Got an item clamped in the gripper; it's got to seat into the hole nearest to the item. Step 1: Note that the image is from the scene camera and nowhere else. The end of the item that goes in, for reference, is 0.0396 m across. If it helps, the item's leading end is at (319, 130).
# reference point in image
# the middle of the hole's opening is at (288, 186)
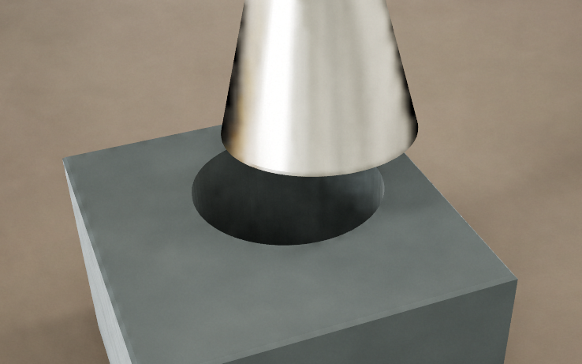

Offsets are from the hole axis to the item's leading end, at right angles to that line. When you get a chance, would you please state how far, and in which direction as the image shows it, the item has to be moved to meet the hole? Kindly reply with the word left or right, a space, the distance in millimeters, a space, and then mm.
left 6.8 mm

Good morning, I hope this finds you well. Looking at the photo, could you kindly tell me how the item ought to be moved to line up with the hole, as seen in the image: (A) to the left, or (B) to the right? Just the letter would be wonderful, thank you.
A

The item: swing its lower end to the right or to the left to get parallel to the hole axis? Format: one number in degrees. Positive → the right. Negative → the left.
-1.4

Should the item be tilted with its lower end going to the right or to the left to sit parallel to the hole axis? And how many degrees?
1.4° left

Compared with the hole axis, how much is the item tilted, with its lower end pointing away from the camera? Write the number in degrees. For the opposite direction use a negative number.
-5.4

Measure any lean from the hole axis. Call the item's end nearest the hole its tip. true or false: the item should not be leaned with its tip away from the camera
false

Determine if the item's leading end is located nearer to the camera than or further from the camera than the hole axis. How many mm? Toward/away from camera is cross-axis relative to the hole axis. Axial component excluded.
3.5 mm nearer

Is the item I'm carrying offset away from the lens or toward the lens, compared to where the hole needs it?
It's offset toward the lens.
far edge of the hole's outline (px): (288, 135)
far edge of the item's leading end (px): (317, 91)
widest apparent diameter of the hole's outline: 192 px
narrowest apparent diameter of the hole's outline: 108 px
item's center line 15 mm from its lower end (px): (316, 59)
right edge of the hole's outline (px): (384, 184)
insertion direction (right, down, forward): [0.01, 0.78, 0.62]
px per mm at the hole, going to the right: 4.6
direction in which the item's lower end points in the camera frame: [0.04, 0.84, 0.55]
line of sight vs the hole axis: 55.7°
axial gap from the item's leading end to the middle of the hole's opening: 15.8 mm
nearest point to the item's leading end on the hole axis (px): (285, 122)
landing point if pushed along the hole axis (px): (319, 194)
